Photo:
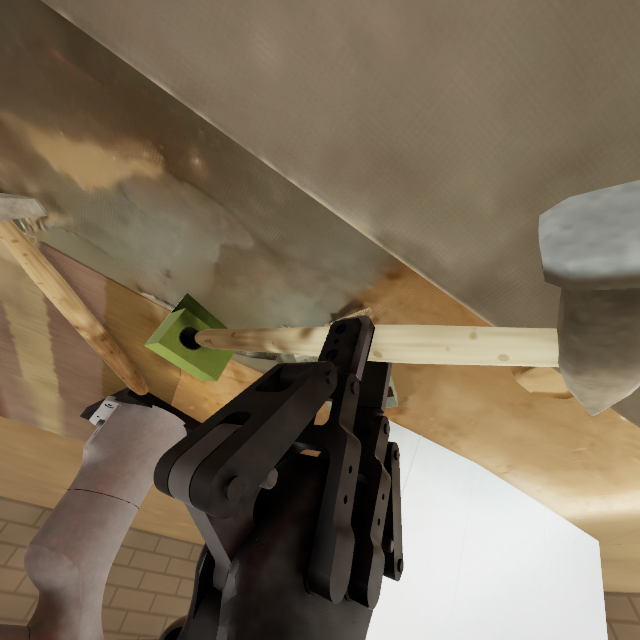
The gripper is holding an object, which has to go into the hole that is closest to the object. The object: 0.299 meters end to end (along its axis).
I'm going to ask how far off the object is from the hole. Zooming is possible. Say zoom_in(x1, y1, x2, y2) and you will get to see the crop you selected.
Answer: zoom_in(140, 290, 250, 400)
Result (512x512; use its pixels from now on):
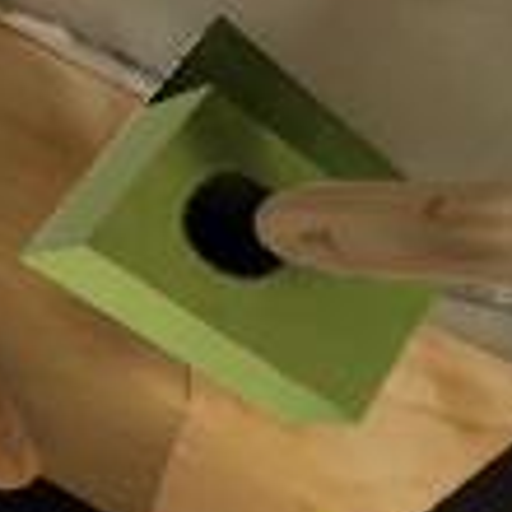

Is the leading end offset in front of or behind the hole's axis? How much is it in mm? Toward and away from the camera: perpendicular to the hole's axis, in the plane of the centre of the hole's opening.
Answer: 6 mm behind

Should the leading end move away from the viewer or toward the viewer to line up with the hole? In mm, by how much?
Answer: 6 mm toward

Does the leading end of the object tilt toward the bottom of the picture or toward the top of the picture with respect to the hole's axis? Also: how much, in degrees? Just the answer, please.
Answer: 5.4° up

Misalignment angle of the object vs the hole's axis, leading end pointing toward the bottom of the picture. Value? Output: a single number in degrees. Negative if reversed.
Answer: -5.4
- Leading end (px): (288, 226)
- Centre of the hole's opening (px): (240, 227)
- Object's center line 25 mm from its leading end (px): (348, 227)
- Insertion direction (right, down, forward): [-0.76, 0.13, 0.64]
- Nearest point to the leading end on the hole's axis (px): (260, 223)
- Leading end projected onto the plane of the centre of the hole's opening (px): (268, 230)
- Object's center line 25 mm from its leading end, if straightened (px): (347, 216)
